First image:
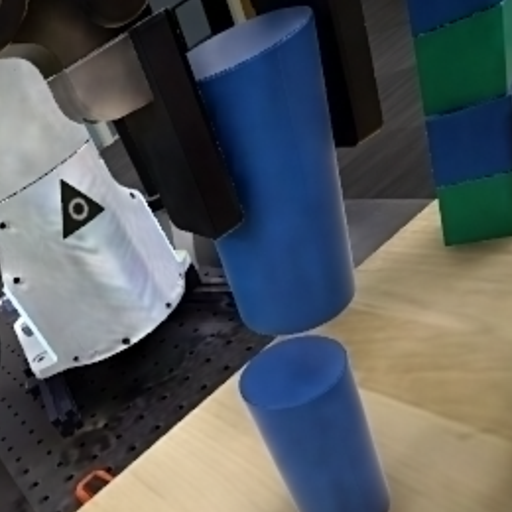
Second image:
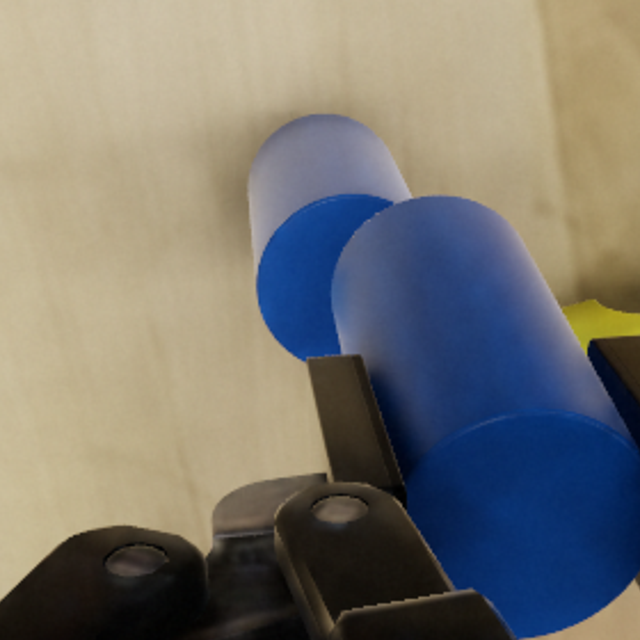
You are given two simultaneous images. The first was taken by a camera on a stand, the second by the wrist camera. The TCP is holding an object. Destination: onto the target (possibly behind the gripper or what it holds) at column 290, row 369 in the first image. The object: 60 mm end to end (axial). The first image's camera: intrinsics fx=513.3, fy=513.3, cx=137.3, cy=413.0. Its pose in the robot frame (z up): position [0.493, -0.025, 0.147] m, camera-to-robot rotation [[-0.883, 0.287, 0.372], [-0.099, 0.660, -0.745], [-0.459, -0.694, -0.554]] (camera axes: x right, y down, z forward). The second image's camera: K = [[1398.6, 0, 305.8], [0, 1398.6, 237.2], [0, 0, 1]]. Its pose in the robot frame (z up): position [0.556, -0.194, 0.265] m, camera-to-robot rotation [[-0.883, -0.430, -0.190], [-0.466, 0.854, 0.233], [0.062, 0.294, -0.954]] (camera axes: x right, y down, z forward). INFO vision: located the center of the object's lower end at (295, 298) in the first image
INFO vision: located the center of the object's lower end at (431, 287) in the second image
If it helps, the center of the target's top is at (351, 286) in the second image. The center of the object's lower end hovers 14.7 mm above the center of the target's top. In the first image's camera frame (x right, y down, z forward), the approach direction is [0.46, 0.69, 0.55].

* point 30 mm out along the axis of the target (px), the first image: (252, 275)
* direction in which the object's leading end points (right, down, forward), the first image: [0.40, 0.65, 0.64]
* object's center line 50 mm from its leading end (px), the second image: (505, 481)
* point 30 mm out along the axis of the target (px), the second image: (371, 359)
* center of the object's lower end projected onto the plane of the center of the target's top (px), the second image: (417, 256)
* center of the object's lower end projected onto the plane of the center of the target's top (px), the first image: (311, 342)

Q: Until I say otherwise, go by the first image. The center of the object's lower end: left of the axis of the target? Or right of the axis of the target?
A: right

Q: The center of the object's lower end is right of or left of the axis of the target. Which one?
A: right

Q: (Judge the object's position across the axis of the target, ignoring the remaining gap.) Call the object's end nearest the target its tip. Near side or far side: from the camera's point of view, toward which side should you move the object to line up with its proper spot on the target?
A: Near side

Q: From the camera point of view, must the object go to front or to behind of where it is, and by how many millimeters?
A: To front, 8 mm

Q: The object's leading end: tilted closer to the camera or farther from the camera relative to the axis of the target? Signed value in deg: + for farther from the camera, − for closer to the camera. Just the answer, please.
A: 5

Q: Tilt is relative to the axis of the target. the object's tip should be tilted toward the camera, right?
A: yes

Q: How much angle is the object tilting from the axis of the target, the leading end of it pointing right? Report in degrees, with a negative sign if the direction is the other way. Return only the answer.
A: -4
